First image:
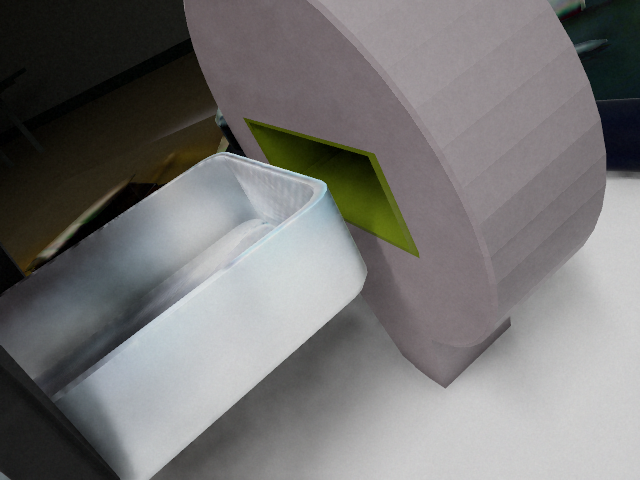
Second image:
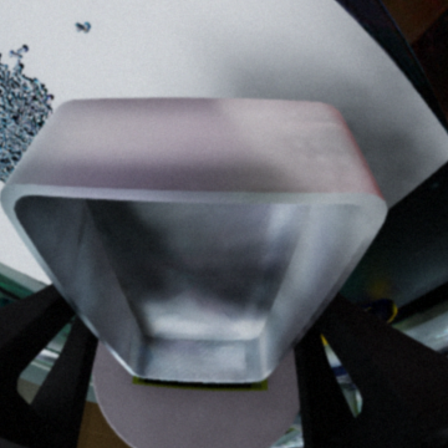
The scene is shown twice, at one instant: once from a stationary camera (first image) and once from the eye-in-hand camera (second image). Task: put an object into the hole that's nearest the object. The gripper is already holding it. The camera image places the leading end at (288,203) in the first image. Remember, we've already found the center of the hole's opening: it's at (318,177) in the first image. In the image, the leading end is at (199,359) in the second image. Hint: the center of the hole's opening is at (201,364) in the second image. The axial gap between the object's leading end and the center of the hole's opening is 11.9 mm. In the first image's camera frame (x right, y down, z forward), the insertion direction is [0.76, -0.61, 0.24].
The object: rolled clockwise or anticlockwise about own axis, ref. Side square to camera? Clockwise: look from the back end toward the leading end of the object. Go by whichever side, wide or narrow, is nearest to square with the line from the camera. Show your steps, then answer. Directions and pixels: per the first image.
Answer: Across its leading end, its midline runs from (267,163) to (308,240)
Square to the camera, that would run from (259,165) to (317,241)
So it's rolled about 27° clockwise
So: clockwise
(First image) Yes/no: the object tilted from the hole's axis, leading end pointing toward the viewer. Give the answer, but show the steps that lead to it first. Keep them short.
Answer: Leading end at (288,203)
50 mm back along its center line: (133,322)
If it were straight, that would be at (134,321)
The difference has a component of 1.9 px toward the viewer
At about 0.54 px/mm, that's 1.9 / 0.54 = 3.5 mm
Its back end leans asin(3.5 / 50) = 4° that way, so its leading end points away from the viewer
So: no
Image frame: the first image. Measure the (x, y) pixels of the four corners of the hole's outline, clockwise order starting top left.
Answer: (248,122), (368,156), (411,250), (288,190)
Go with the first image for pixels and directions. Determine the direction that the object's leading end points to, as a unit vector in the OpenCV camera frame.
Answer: [0.74, -0.60, 0.31]
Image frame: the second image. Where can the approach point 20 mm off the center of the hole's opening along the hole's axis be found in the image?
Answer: (204,354)
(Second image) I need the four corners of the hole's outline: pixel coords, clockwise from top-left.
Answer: (144,337), (259,344), (261,388), (138,382)
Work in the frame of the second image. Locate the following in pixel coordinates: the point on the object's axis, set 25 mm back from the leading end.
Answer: (198,345)
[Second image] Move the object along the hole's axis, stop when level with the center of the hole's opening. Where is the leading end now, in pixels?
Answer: (198,364)
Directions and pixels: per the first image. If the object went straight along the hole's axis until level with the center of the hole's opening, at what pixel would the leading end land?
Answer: (321,178)
